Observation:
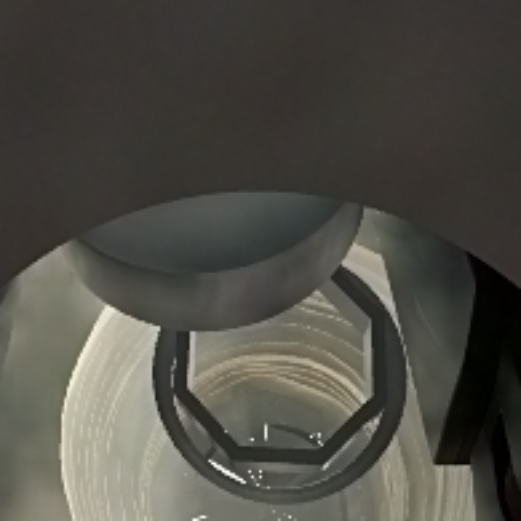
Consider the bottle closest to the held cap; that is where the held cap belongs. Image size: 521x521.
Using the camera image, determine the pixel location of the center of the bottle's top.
(279, 353)
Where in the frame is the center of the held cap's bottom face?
(205, 182)
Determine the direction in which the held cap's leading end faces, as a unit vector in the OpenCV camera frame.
[0.07, 0.55, 0.84]
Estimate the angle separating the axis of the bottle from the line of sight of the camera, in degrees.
12°
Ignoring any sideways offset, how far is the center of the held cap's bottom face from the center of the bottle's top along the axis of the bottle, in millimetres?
Hard to tell when looking along the axis: about 11 to 22 mm. A side view would help.
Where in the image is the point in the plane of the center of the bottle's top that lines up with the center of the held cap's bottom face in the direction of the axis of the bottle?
(214, 249)
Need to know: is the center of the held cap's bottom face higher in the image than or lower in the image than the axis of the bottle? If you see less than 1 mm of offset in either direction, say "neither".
higher
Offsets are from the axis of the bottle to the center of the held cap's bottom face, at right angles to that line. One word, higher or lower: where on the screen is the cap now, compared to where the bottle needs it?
higher
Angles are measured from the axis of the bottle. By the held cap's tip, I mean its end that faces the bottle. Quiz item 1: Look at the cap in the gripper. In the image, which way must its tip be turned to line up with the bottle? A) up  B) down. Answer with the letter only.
A
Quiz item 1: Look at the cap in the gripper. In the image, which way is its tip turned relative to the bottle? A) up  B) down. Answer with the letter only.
B
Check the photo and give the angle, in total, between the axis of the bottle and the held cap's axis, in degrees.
8°
